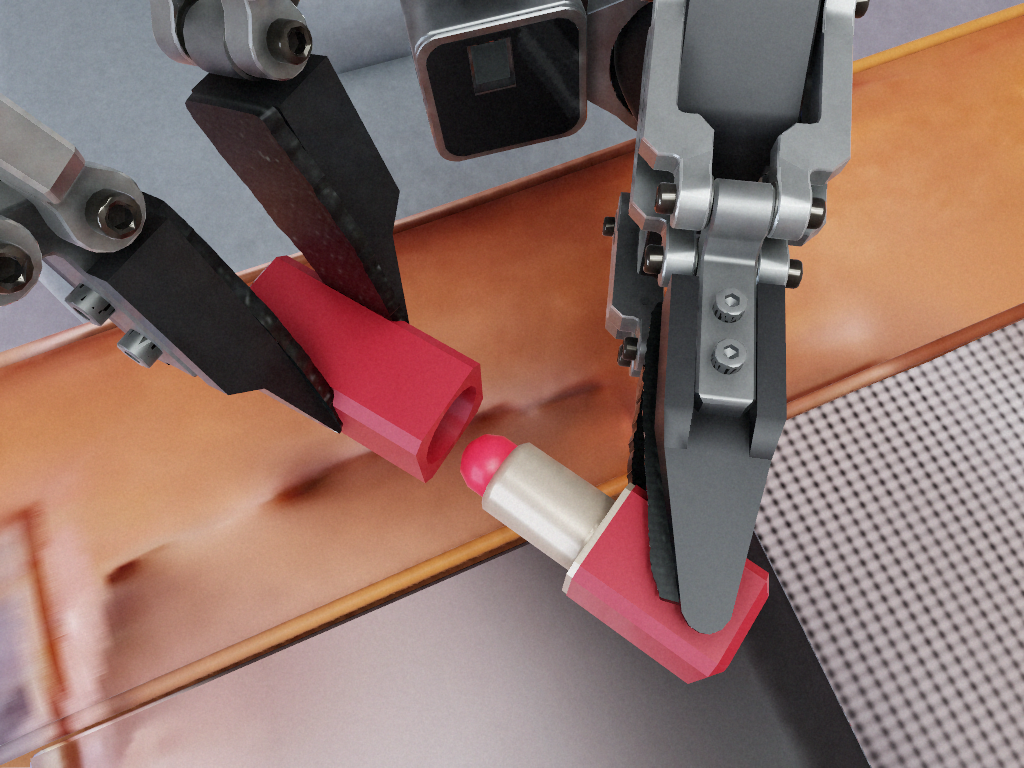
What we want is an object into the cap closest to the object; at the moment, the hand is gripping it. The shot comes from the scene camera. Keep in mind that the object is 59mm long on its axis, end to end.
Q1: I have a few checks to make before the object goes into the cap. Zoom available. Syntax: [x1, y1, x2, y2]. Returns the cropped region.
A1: [340, 270, 680, 610]
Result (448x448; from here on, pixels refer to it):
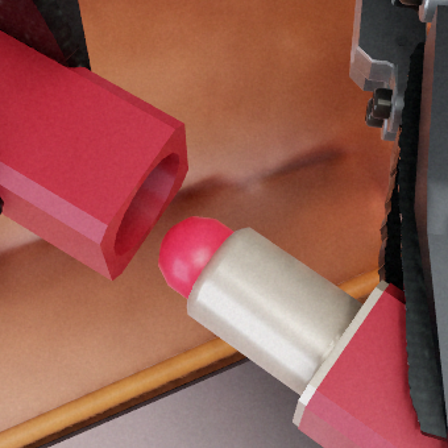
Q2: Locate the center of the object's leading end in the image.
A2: (168, 236)
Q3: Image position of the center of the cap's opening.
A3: (147, 204)
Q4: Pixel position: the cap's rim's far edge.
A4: (159, 211)
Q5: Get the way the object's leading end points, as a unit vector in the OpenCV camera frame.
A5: [-0.81, -0.53, 0.25]
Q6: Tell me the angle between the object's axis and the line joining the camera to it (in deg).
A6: 75°
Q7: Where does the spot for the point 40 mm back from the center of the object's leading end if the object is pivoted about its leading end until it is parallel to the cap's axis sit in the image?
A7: (410, 379)
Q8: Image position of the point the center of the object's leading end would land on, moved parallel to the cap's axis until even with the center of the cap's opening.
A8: (149, 224)
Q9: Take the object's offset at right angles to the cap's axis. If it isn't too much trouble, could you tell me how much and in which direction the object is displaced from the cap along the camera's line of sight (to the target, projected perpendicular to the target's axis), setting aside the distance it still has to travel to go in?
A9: 7.3 mm away from the camera
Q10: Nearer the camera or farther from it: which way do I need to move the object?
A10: Nearer the camera.
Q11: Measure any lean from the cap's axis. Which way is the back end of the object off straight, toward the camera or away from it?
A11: Toward the camera, by 2°.
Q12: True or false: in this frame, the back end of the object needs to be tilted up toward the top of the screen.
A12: True
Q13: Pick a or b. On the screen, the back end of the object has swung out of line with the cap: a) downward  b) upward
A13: a
